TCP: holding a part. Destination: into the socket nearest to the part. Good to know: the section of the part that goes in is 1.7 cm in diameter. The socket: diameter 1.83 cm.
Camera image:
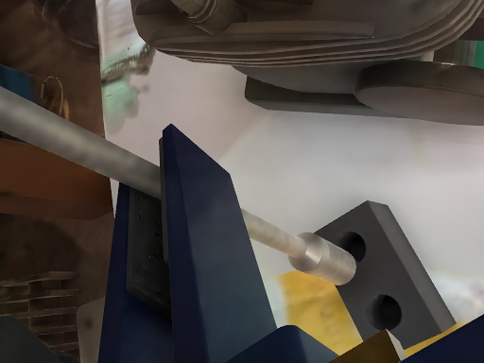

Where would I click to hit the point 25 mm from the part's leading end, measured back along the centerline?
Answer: (316, 257)

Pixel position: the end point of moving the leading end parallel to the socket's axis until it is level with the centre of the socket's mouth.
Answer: (362, 265)

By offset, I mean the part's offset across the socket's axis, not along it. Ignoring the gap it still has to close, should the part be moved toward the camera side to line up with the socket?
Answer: No

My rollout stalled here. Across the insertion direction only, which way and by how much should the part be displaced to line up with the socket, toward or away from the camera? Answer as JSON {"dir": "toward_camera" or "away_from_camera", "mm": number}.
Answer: {"dir": "away_from_camera", "mm": 7}

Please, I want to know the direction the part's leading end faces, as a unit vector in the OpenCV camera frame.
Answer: [0.56, 0.31, 0.77]

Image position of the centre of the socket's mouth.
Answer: (349, 248)

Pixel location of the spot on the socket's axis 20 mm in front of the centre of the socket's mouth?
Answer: (334, 248)

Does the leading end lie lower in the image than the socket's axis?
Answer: Yes

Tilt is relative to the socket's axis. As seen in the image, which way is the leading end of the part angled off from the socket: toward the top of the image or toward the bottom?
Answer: bottom

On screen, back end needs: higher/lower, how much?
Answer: Lower, 12°

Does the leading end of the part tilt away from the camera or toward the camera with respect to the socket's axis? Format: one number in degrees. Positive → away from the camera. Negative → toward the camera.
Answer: -1

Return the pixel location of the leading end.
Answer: (339, 267)

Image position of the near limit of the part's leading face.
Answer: (356, 266)

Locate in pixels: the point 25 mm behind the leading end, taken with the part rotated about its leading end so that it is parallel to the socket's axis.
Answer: (317, 269)
